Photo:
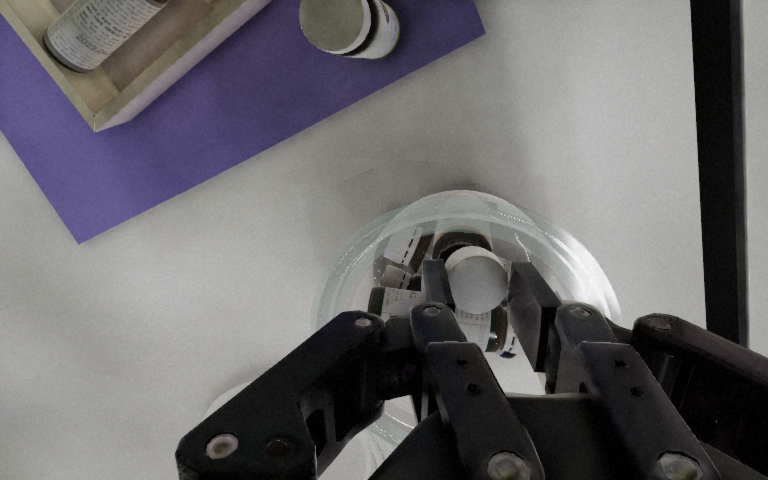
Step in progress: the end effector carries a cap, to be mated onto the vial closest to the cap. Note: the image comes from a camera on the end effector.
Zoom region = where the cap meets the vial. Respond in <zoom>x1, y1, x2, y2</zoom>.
<zoom>410, 220, 540, 350</zoom>
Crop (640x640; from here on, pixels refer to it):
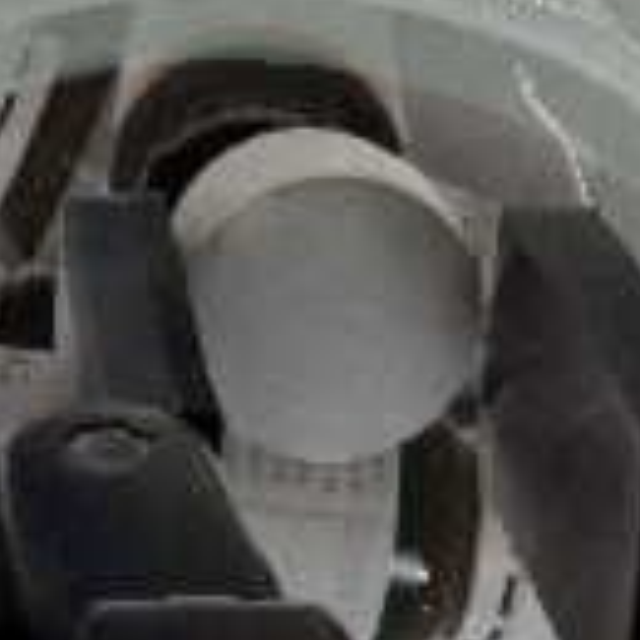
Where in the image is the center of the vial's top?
(255, 231)
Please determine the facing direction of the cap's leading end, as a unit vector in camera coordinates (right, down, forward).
[0.02, -0.24, 0.97]
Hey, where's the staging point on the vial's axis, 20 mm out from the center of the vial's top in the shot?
(252, 347)
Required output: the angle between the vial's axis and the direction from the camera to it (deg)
23
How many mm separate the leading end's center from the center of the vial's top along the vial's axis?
4 mm
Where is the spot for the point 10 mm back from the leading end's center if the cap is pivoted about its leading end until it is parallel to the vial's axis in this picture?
(302, 319)
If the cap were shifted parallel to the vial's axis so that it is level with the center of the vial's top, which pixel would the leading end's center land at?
(300, 237)
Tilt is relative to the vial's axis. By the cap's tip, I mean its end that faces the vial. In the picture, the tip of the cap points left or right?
left
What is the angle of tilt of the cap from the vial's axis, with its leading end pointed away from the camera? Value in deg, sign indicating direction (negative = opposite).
6
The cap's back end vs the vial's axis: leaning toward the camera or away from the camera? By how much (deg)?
6° toward
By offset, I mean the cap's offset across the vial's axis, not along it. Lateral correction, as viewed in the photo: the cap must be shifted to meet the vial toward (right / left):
Left
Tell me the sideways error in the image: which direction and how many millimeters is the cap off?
Right, 3 mm
